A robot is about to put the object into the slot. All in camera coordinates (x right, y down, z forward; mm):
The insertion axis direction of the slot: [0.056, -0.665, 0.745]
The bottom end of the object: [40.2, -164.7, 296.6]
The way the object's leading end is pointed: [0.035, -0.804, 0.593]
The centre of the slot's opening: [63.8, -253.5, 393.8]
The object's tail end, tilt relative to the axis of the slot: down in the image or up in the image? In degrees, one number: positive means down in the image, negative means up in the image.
12
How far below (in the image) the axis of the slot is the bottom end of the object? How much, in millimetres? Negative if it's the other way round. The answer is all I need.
1.6
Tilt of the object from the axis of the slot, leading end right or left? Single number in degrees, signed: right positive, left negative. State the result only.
-1
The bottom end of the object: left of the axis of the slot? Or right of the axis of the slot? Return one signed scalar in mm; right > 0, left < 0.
-16.3
